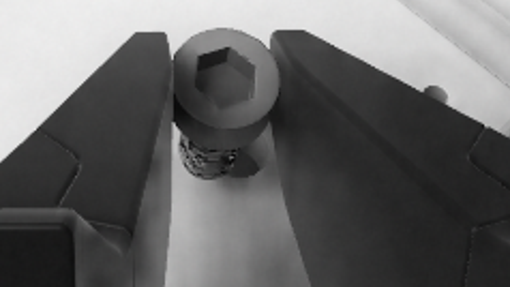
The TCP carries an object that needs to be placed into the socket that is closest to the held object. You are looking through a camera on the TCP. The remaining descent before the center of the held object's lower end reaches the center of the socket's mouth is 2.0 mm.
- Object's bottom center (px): (207, 151)
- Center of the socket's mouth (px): (237, 148)
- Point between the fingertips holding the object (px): (215, 71)
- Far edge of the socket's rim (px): (242, 121)
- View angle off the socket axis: 26°
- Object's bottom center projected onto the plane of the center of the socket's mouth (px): (206, 157)
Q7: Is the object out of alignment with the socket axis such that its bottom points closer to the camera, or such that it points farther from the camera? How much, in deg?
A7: 7° farther
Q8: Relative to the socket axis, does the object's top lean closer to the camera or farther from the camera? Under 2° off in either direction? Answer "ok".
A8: Closer
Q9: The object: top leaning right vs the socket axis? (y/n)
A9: Yes
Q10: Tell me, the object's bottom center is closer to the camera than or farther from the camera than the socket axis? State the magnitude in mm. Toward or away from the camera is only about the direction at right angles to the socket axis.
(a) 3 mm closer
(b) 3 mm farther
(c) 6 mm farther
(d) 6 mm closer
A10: a
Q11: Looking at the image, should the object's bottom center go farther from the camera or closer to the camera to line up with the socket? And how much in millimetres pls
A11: 3 mm farther
